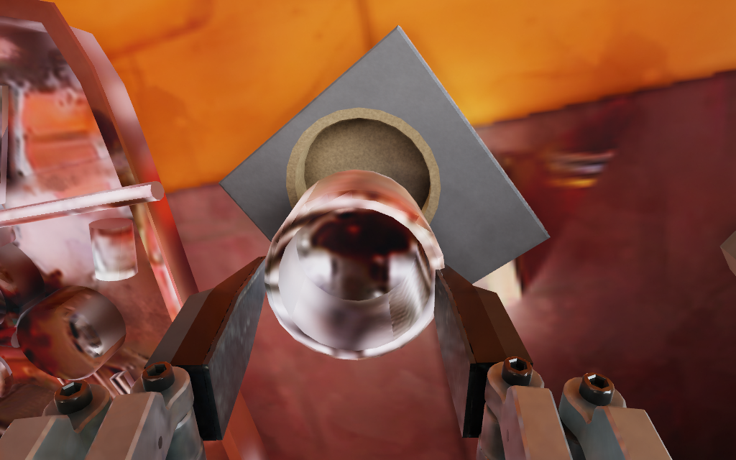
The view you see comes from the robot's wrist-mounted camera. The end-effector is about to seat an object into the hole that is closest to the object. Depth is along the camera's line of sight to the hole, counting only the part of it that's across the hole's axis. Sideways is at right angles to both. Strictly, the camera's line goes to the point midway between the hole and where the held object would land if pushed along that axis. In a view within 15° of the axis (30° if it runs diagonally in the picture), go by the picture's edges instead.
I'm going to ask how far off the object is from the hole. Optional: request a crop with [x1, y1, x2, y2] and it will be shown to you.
[190, 10, 550, 370]
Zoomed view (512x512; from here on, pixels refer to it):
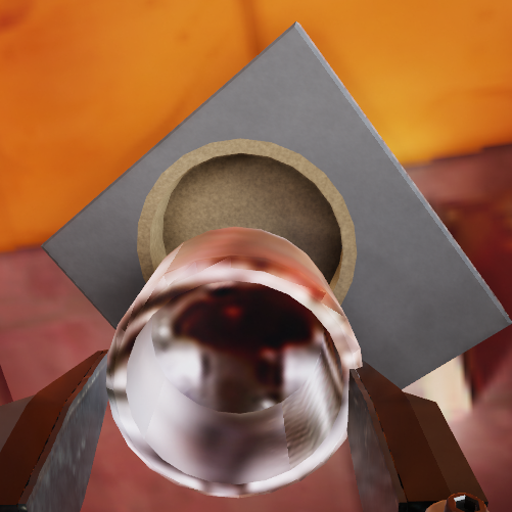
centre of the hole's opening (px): [244, 252]
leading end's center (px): [237, 324]
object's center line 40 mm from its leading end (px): [236, 376]
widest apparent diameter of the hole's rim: 196 px
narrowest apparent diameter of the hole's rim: 185 px
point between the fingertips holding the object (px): [225, 359]
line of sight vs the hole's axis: 18°
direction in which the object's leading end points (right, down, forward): [-0.02, -0.26, 0.97]
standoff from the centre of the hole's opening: 12 mm
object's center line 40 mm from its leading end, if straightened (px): [209, 396]
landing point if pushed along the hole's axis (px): [244, 307]
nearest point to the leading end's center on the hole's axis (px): [237, 265]
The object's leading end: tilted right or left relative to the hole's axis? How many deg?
left, 5°
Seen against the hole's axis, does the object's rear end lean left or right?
right
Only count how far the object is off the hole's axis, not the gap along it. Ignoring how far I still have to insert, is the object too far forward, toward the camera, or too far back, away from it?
It's too far back.
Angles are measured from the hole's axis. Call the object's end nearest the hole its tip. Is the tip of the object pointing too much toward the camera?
No
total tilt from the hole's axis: 11°
